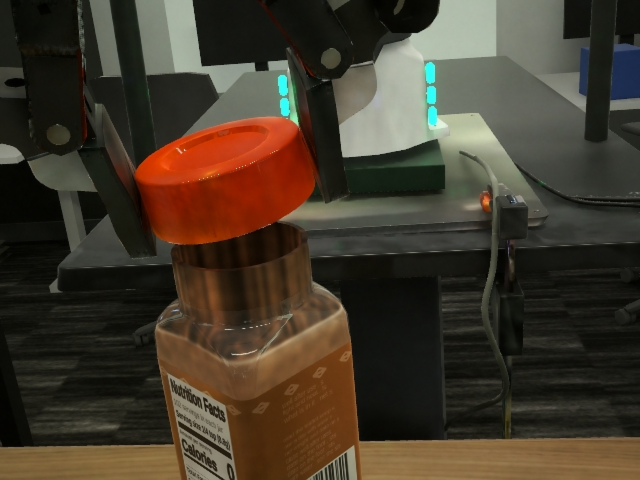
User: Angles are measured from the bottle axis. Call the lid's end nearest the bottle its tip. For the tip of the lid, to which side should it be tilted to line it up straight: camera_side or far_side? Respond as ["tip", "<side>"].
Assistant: ["tip", "camera_side"]
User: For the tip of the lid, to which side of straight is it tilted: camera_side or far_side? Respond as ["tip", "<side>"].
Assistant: ["tip", "far_side"]
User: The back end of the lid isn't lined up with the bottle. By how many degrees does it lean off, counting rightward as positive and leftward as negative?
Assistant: -10°
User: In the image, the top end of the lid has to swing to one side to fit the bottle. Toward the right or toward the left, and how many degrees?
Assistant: Toward the right, 10°
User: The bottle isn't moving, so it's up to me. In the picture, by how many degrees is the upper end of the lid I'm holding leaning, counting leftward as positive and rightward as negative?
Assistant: 10°
